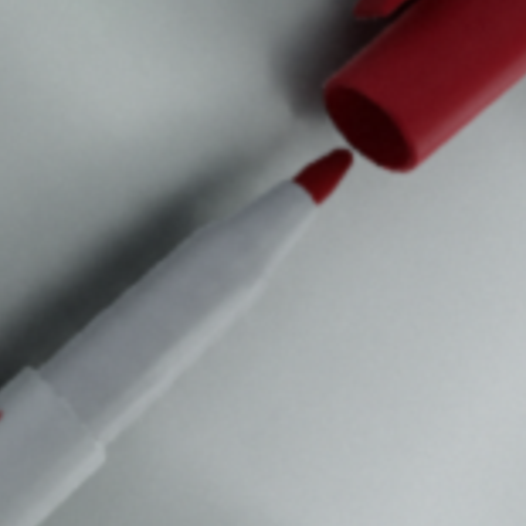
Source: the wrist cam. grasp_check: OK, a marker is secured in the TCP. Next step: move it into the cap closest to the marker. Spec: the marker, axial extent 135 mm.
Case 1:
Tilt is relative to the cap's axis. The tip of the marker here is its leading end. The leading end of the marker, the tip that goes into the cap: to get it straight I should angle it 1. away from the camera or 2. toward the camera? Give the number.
2

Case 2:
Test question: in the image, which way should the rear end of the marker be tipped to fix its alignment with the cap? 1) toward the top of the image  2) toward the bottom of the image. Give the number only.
1

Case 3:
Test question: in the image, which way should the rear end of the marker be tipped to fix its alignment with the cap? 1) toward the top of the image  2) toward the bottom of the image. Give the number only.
1

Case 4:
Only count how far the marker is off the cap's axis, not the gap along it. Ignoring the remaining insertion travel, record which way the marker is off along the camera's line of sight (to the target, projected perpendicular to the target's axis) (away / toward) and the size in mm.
Away, 2.8 mm
